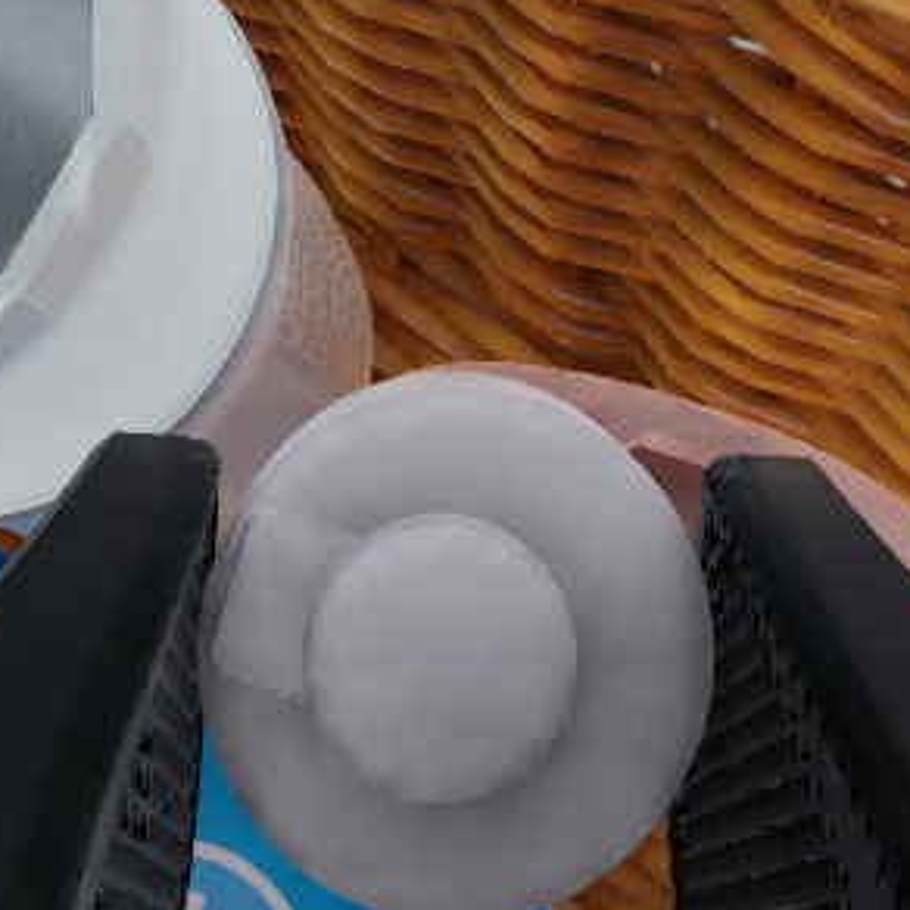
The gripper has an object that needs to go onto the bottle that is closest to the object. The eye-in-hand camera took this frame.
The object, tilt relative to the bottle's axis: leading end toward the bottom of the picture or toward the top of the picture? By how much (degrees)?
9 degrees up
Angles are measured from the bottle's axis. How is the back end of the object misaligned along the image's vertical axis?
Tilted down
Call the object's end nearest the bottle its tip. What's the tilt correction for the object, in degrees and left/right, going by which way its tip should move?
3° right
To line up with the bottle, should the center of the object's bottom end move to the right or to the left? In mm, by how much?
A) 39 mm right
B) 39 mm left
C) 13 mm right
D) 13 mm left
C
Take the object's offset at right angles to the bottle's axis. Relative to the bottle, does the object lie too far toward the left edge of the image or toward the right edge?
It lies too far toward the left edge.
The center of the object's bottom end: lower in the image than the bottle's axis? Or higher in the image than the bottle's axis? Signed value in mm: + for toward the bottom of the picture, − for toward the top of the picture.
2
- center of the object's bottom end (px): (449, 605)
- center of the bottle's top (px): (666, 577)
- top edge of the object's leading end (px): (450, 369)
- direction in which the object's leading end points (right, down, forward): [-0.03, 0.14, 0.99]
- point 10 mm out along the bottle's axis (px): (679, 575)
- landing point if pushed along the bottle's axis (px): (454, 604)
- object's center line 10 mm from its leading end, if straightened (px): (445, 605)
